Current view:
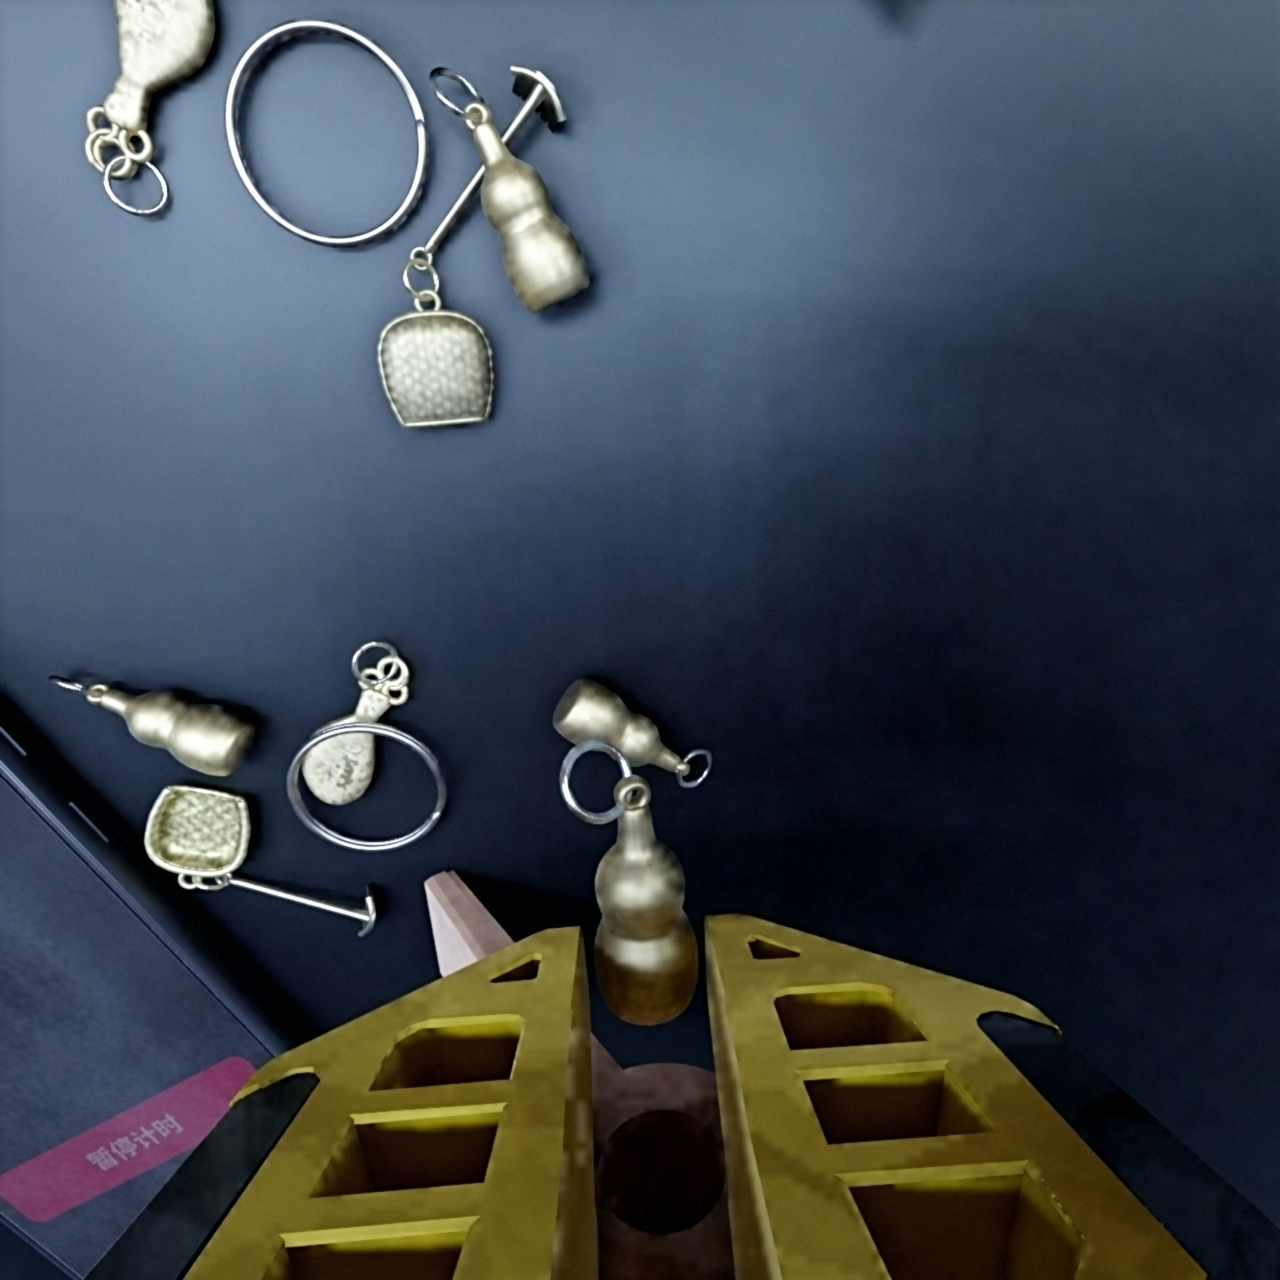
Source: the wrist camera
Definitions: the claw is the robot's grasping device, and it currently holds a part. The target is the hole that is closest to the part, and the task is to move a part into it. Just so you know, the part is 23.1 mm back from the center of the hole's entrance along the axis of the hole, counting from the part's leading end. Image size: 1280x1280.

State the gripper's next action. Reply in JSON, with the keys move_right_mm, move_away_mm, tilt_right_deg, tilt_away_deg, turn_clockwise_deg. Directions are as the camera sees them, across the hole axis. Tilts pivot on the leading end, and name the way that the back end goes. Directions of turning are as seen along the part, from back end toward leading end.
{"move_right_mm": 0.0, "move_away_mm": -2.6, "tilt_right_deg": 1, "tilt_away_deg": -1, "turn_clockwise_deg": 0}

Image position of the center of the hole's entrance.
(661, 1166)

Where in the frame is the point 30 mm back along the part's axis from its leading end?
(628, 752)

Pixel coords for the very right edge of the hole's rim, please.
(725, 1161)

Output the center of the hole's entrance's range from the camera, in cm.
11.1 cm

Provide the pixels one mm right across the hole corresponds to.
8.4

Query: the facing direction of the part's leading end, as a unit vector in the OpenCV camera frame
[0.07, 0.95, 0.30]

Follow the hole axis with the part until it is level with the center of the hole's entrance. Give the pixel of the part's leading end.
(660, 1146)
